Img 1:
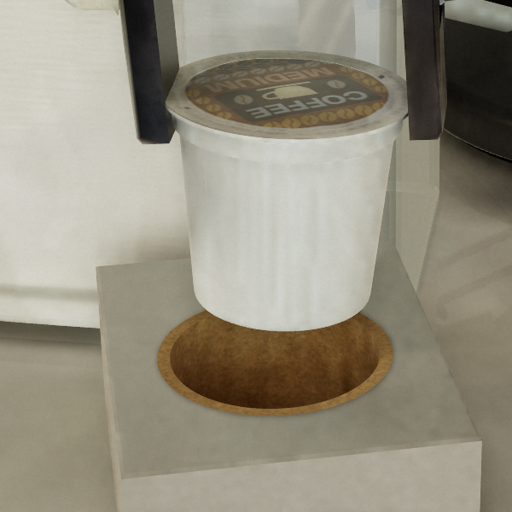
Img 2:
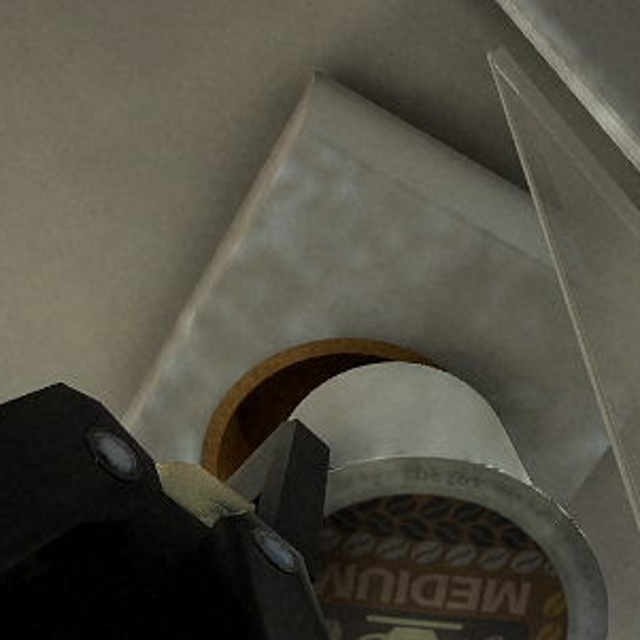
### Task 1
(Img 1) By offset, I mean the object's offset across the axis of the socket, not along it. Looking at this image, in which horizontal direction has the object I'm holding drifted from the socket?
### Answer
To the right.
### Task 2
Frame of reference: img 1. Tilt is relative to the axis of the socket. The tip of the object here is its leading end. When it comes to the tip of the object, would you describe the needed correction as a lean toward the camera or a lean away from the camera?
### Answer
Away
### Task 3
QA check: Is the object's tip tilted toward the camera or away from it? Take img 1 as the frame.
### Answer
The tip is tilted 2.0° toward the camera.
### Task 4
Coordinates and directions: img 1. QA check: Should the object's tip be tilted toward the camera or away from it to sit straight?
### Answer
The tip should be tilted 2.0° away from the camera.
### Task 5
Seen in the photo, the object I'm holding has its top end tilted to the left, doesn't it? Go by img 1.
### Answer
No
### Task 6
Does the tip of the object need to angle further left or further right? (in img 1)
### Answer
Further right
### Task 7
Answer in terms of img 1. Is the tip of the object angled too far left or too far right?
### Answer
Too far left
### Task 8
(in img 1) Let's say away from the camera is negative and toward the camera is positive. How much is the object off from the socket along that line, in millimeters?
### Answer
-9.1 mm
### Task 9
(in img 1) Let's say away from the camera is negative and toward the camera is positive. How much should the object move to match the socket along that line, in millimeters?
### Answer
+9.1 mm
